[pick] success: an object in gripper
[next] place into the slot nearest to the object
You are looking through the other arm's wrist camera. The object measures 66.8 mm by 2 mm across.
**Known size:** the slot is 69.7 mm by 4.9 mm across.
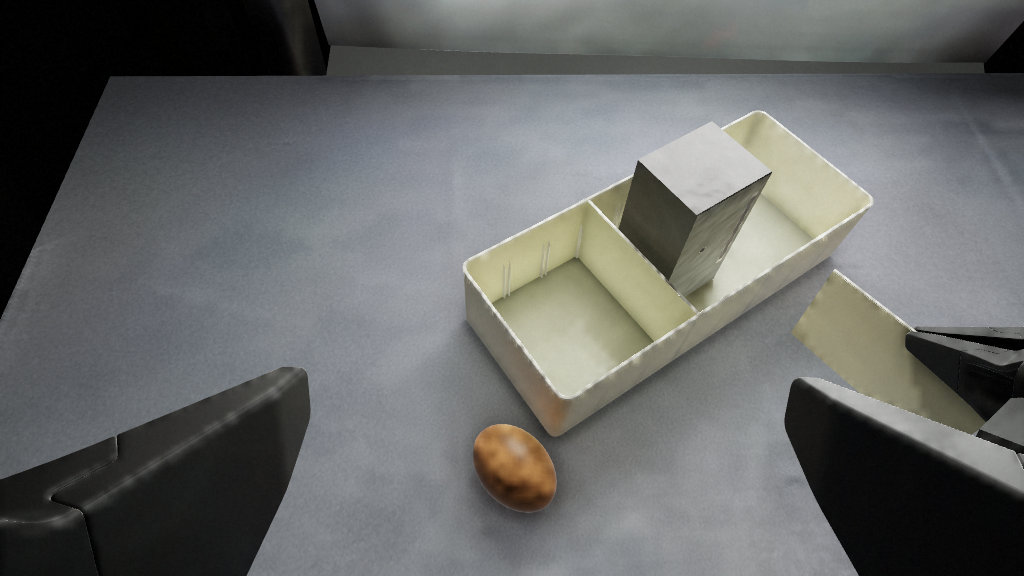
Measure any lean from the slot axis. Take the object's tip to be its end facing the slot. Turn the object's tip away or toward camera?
toward
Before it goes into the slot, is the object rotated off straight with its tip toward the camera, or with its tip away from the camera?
It's rotated with its tip away from the camera.
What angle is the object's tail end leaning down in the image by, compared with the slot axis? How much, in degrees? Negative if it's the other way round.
-3
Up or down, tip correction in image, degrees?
Up 3°
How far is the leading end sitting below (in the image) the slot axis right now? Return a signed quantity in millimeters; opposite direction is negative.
1.5
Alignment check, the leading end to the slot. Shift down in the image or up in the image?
up
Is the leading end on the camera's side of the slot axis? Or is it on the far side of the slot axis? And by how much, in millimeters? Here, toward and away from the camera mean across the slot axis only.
Can't tell exactly from this view: probably between 4.0 mm to the far side and 15.0 mm to the far side. A closer look or another angle would help.
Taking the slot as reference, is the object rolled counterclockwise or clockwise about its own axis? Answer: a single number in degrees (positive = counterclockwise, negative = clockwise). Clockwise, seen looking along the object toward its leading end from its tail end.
-5
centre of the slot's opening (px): (735, 229)
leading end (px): (811, 302)
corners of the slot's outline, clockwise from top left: (751, 198), (756, 194), (722, 257), (717, 260)
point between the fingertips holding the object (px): (908, 339)
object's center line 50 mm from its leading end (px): (877, 356)
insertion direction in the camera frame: [-0.56, -0.71, 0.43]
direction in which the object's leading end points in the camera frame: [-0.57, -0.65, 0.50]
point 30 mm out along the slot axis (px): (767, 259)
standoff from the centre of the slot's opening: 68.4 mm
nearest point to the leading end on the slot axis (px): (811, 299)
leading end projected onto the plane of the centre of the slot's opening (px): (736, 233)
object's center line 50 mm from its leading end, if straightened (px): (873, 360)
